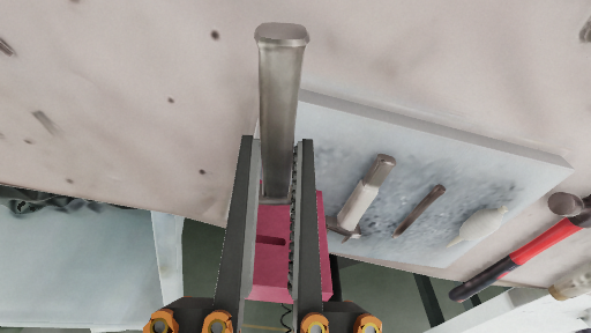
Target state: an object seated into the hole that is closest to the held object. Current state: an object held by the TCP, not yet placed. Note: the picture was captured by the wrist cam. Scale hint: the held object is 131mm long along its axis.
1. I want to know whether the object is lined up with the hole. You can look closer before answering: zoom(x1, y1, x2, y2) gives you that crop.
zoom(160, 50, 400, 290)
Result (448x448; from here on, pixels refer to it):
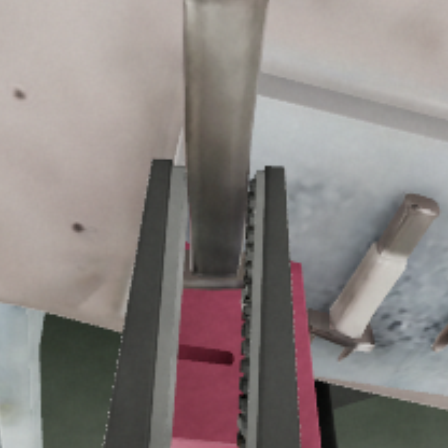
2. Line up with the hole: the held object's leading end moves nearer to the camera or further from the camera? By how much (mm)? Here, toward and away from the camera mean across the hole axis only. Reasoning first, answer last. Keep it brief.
Leading end at (210, 310), hole at (200, 354)
Gap along the axis ≈ 43.9 mm
Pushed straight in, it lands at (186, 372)
Its miss has a component of 21.6 px nearer to the camera
Scale that way ≈ 2.08 px/mm
Offset = 21.6 / 2.08 = 10.4 mm
So: further, 10.4 mm
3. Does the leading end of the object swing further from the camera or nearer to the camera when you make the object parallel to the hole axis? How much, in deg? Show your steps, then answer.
Leading end at (210, 310)
50 mm back along its center line: (212, 234)
If it were straight, that would be at (247, 213)
The difference has a component of 27.1 px nearer to the camera
At about 2.32 px/mm, that's 27.1 / 2.32 = 11.7 mm
Its rear end leans asin(11.7 / 50) = 14° that way, so its leading end points further from the camera
So: nearer, 14°
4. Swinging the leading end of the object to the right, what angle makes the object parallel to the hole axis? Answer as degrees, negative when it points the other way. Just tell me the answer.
-8
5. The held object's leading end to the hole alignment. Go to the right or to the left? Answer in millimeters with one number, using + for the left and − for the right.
-2.7
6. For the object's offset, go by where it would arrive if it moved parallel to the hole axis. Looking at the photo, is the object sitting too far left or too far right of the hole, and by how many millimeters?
Too far left, 2.7 mm
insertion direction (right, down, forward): [-0.28, 0.70, 0.66]
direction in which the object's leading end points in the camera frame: [-0.07, 0.58, 0.81]
